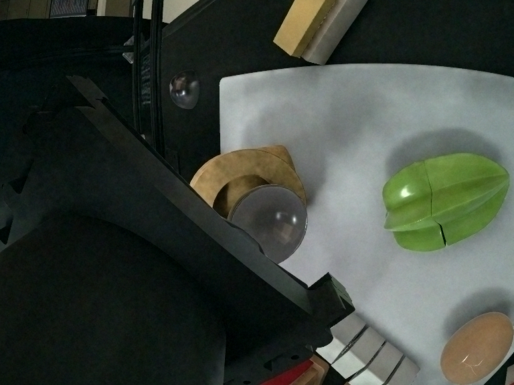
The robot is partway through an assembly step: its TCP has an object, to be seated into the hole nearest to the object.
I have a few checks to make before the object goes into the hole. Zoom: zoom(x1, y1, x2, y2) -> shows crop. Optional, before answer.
zoom(170, 140, 330, 300)
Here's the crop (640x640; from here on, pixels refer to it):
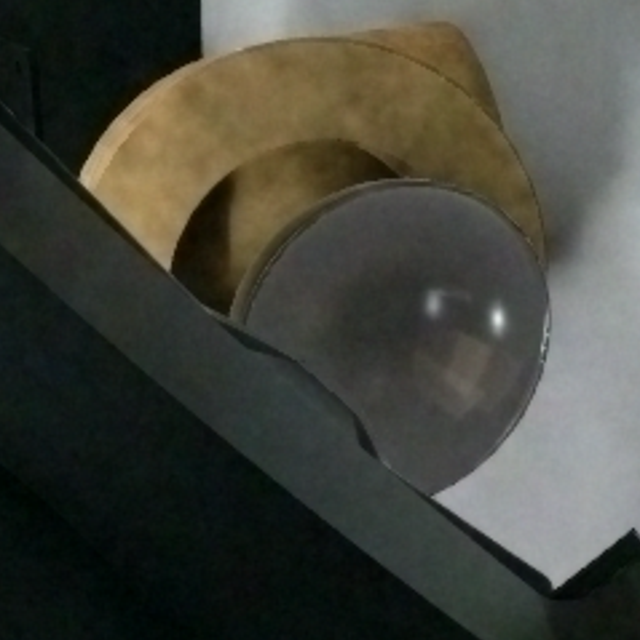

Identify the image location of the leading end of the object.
[337, 303]

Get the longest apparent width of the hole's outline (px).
307 px

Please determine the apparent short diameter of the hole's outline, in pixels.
289 px

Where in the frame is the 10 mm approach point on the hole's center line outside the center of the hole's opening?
[341, 304]

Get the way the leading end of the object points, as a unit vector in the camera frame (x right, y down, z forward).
[-0.38, -0.20, 0.90]

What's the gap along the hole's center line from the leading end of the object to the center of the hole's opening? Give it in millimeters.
0.6 mm

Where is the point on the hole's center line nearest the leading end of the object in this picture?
[325, 292]

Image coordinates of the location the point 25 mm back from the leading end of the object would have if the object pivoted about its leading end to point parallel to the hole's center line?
[386, 337]

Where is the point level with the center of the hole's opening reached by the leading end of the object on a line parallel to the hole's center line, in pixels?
[336, 302]

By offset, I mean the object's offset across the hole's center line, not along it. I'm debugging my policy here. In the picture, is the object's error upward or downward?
Downward

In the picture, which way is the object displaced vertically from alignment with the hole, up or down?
Down

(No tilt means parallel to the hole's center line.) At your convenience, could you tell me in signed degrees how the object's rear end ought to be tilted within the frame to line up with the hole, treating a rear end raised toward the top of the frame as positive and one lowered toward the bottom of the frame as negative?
+5°

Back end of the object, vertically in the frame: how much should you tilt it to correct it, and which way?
5°, up

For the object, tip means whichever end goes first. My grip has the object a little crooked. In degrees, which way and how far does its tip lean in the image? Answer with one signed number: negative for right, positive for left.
5°

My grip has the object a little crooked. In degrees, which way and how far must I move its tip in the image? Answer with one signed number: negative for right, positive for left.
-5°
